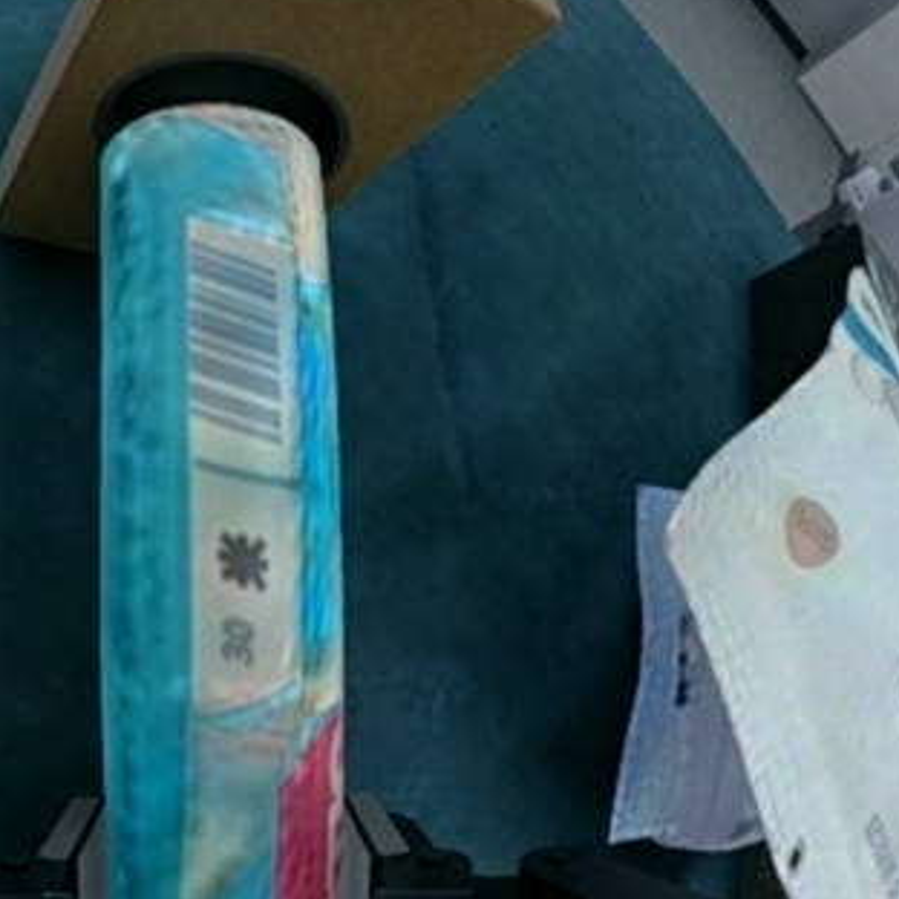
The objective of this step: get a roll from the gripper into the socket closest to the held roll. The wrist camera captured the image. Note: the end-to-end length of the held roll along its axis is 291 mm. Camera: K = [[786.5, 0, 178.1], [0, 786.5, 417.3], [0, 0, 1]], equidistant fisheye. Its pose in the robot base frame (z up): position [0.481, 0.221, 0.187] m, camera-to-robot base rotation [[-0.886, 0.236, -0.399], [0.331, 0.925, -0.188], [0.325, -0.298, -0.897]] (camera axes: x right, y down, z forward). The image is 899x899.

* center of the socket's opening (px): x=221, y=141
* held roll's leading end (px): x=211, y=157
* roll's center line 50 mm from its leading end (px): x=217, y=386
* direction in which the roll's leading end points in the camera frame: [-0.01, -0.98, 0.19]
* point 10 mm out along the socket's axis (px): x=221, y=178
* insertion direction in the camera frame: [0.03, -0.95, 0.32]
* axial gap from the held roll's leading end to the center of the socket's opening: 4.8 mm
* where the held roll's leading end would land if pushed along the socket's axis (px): x=211, y=140

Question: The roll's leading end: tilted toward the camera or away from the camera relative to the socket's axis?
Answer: toward

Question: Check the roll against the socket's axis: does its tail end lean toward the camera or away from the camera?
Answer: away

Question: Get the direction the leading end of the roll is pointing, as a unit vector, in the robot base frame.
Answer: [-0.30, -0.95, 0.11]

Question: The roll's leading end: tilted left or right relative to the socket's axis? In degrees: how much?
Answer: left, 2°

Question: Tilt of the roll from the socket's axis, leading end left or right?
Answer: left

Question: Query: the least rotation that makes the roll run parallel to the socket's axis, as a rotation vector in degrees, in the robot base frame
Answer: [6, -2, -5]

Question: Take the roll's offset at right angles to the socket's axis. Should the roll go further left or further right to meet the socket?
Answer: right

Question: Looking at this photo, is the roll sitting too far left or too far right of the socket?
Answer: It's sitting too far left.
